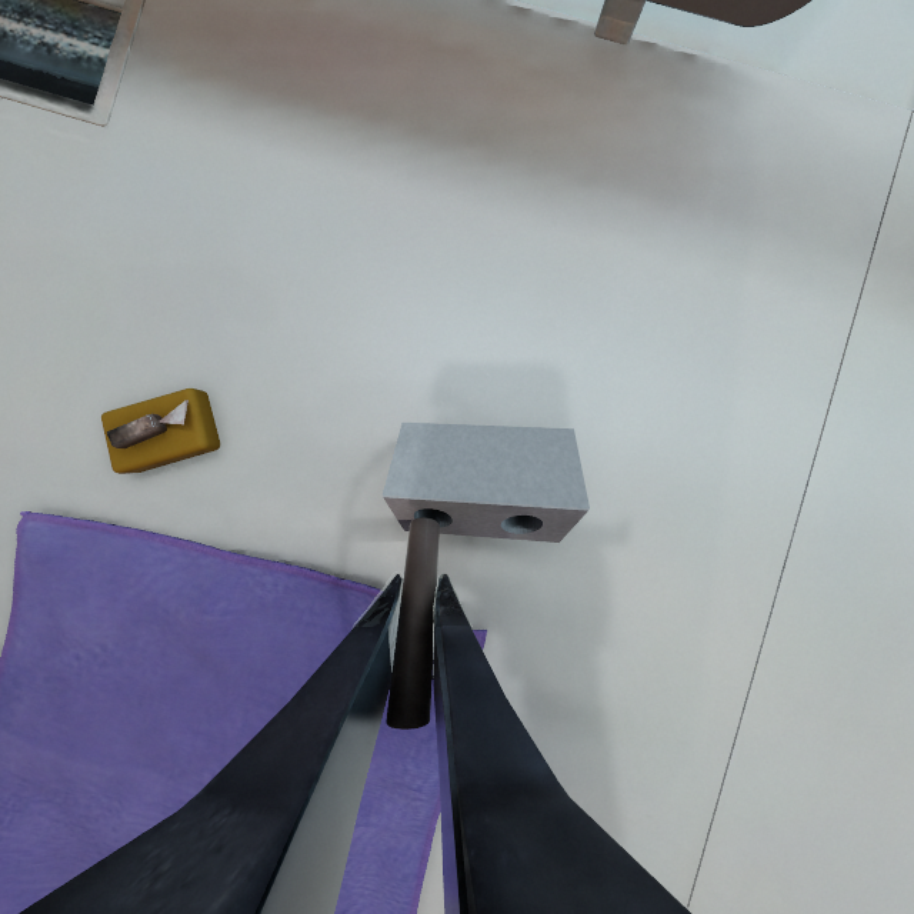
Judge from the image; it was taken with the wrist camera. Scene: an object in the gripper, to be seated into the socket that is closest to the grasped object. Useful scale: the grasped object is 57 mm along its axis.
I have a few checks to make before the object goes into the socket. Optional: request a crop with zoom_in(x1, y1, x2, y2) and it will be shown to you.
zoom_in(280, 450, 550, 720)
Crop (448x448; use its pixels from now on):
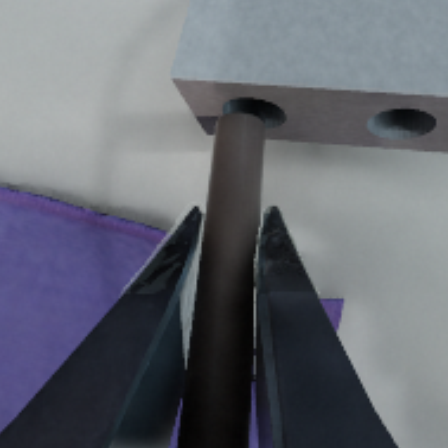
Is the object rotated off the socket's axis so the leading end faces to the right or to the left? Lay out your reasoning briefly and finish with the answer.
Leading end at (240,124)
50 mm back along its center line: (218,394)
If it were straight, that would be at (197,391)
The difference has a component of 21.8 px to the right
At about 5.59 px/mm, that's 21.8 / 5.59 = 3.9 mm
Its rear end leans asin(3.9 / 50) = 4° that way, so its leading end points to the left
So: left
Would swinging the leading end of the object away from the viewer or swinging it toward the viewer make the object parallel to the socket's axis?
toward
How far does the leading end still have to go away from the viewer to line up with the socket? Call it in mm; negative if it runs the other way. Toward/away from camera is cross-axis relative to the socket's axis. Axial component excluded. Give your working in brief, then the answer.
Leading end at (240,124), socket at (254,114)
Gap along the axis ≈ 0.8 mm
Pushed straight in, it lands at (241,121)
Its miss has a component of 8.7 px away from the viewer
Scale that way ≈ 1.45 px/mm
Offset = 8.7 / 1.45 = 6.0 mm
So: -6.0
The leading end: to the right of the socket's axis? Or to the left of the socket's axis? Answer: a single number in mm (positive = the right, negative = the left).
-2.8
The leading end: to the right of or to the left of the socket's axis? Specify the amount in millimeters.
2.8 mm left
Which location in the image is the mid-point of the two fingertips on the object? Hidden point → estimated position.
(233,230)
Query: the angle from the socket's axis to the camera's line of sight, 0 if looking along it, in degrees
70
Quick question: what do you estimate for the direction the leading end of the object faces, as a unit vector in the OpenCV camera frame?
[0.01, -0.81, 0.59]
